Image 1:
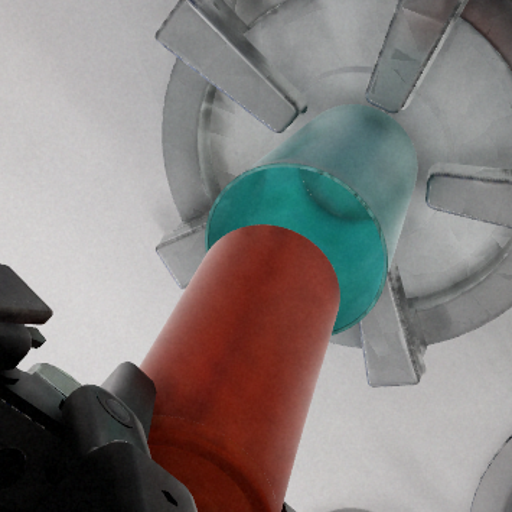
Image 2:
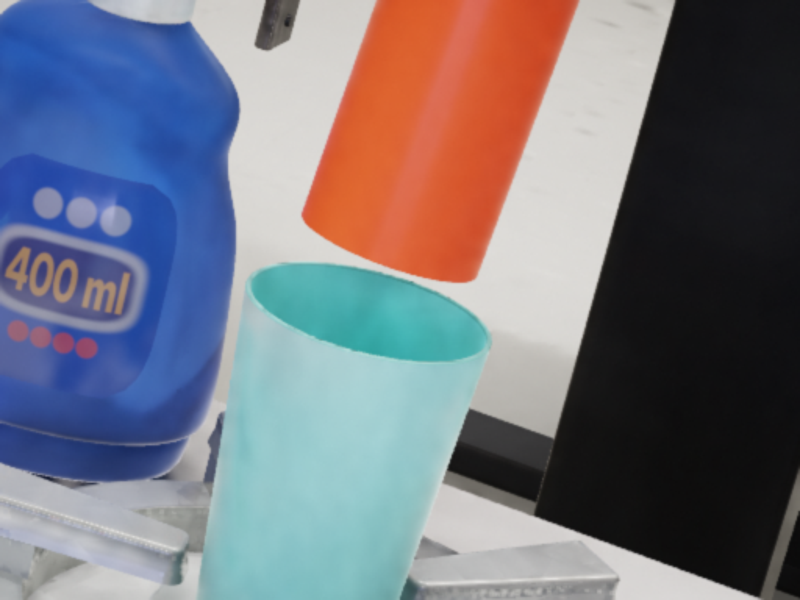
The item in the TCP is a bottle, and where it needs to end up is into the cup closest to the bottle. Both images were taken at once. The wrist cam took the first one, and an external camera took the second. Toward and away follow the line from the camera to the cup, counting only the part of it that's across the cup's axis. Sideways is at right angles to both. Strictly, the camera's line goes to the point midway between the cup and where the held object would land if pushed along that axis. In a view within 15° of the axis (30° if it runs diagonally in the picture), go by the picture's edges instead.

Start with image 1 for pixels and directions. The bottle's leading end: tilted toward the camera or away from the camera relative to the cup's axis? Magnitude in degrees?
away, 4°
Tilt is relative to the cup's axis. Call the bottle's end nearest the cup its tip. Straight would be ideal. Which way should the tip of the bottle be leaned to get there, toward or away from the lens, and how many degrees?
Toward the lens, 4°
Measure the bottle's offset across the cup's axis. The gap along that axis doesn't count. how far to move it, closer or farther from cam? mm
closer, 4 mm
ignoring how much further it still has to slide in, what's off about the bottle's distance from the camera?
it's too far
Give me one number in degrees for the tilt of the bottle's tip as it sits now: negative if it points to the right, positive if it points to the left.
+6°
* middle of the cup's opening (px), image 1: (293, 254)
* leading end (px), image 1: (268, 291)
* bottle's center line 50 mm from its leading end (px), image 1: (220, 403)
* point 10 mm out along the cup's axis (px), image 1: (281, 271)
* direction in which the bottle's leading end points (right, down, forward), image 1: [0.24, -0.45, 0.86]
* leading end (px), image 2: (388, 246)
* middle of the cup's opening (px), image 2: (369, 311)
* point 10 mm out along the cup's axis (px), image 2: (381, 262)
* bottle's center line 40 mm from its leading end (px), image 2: (461, 45)
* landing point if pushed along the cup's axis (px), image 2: (370, 318)
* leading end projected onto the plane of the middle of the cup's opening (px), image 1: (286, 265)
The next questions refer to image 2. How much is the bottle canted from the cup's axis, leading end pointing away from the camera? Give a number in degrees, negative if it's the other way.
-5
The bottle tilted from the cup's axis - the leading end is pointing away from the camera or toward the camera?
toward
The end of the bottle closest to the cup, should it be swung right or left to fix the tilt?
It should be swung right.
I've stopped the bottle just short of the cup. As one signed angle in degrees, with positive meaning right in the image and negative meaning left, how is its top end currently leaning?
5°
